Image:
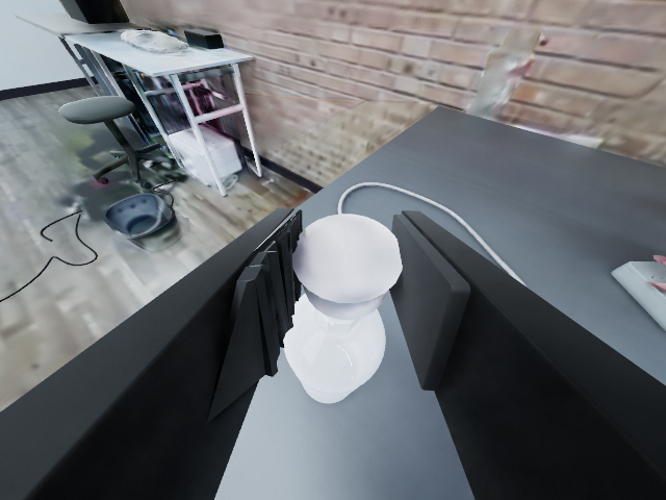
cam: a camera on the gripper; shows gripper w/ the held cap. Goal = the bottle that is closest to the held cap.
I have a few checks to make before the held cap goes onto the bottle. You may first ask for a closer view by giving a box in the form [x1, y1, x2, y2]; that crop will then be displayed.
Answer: [270, 210, 440, 380]
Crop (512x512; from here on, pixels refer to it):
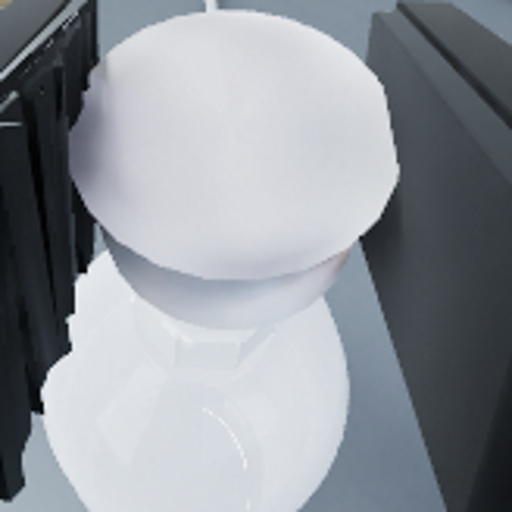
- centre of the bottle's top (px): [210, 267]
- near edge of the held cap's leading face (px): [207, 329]
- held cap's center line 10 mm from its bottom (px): [229, 159]
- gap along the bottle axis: 29.5 mm
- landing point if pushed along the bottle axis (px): [210, 299]
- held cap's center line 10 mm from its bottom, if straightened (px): [235, 159]
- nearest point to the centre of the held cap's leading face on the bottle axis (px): [226, 168]
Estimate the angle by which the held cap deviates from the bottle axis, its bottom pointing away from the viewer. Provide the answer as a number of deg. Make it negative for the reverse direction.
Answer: 1
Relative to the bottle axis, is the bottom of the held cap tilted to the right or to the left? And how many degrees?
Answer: right, 3 degrees
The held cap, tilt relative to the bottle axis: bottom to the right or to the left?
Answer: right
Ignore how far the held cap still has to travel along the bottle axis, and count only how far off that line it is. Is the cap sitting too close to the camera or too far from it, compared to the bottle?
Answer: Too close
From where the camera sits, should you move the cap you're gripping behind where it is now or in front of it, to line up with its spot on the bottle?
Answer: Behind
